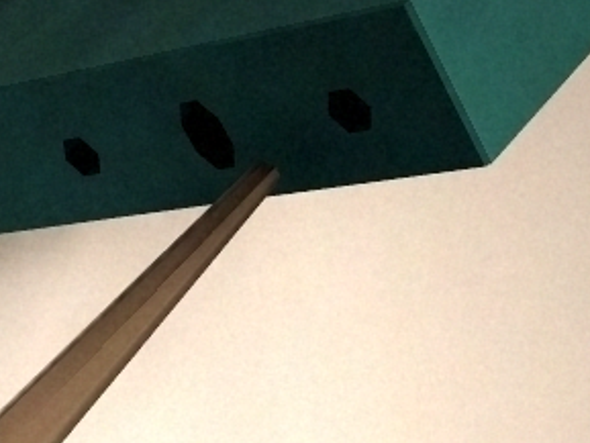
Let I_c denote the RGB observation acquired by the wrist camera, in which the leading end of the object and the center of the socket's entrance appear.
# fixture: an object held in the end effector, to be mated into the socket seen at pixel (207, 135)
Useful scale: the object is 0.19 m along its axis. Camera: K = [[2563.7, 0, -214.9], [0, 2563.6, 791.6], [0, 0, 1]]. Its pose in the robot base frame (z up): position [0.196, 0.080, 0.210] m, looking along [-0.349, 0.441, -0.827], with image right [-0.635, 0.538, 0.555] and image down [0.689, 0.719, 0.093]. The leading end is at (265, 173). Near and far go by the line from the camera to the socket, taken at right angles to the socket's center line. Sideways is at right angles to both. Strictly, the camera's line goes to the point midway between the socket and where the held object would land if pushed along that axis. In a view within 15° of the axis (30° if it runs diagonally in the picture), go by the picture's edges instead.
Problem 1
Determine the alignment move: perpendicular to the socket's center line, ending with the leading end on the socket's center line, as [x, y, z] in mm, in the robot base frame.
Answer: [0.0, -2.5, -8.2]

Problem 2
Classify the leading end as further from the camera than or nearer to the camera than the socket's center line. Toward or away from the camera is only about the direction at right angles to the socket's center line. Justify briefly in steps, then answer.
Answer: Leading end at (265, 173), socket at (207, 135)
Gap along the axis ≈ 3.5 mm
Pushed straight in, it lands at (289, 148)
Its miss has a component of 48.2 px nearer to the camera
Scale that way ≈ 7.57 px/mm
Offset = 48.2 / 7.57 = 6.4 mm
Answer: nearer

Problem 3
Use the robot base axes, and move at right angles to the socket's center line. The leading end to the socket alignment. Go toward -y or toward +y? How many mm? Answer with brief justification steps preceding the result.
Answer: Move to the right ≈ -5.8 mm, along [0.00, 0.90, 0.43]
Move further from the camera ≈ 6.4 mm, along [0.00, 0.43, -0.90]
y: -5.8 × 0.9 + 6.4 × 0.43 = -2.5 mm
Answer: 2.5 mm -y

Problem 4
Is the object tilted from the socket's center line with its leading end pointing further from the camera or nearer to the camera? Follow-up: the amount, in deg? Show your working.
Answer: If it were straight, the object would be seen about 53° from end-on
It's seen about 52° from end-on
Its rear end leans 53 - 52 = 1° nearer to the camera, so its leading end points further from the camera
Answer: 1° further
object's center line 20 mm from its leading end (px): (126, 324)
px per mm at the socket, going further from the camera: 7.4
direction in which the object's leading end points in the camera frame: [0.62, -0.69, 0.37]
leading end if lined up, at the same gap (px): (183, 159)
